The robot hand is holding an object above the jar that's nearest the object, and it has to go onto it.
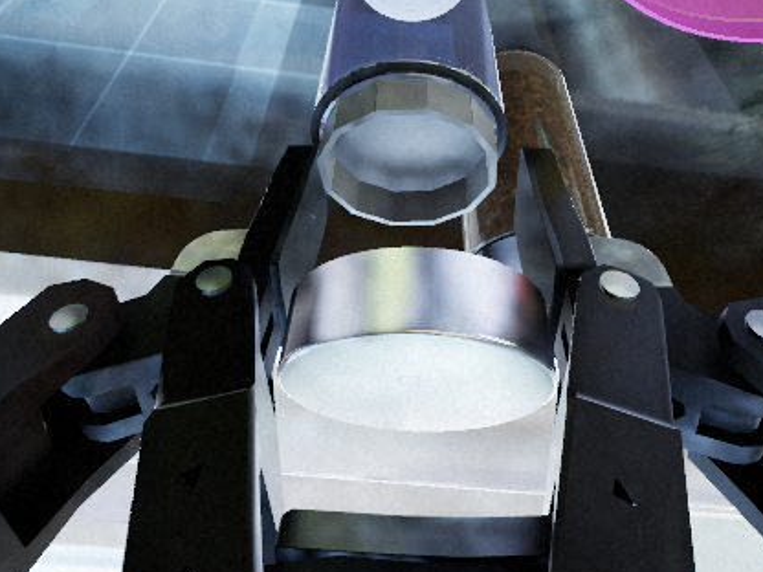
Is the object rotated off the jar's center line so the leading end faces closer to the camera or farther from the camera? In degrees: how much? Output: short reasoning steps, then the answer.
If it were straight, the object would be seen about 64° from end-on
It's seen about 65° from end-on
Its tail end leans 65 - 64 = 1° farther from the camera, so its leading end points closer to the camera
Answer: 1 degree closer

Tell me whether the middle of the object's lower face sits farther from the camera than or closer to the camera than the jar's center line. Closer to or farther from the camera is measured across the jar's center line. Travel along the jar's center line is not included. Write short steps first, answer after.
Leading end at x=417, y=313, jar at x=407, y=173
Gap along the axis ≈ 28.5 mm
Pushed straight on, it lands at x=418, y=183
Its miss has a component of 9.0 px farther from the camera
Scale that way ≈ 3.07 px/mm
Offset = 9.0 / 3.07 = 2.9 mm
Answer: Farther
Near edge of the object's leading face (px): x=419, y=246
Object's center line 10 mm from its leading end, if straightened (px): x=417, y=373
